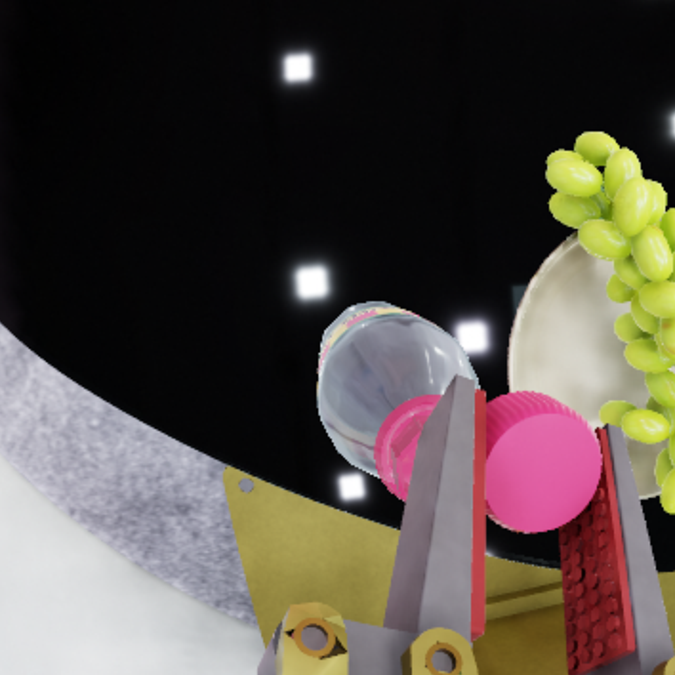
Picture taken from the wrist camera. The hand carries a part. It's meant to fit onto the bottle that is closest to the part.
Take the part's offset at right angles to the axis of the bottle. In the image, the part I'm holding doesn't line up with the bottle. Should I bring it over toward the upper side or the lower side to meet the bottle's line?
lower
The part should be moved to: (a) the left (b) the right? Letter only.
a
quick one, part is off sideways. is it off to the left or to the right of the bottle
to the right
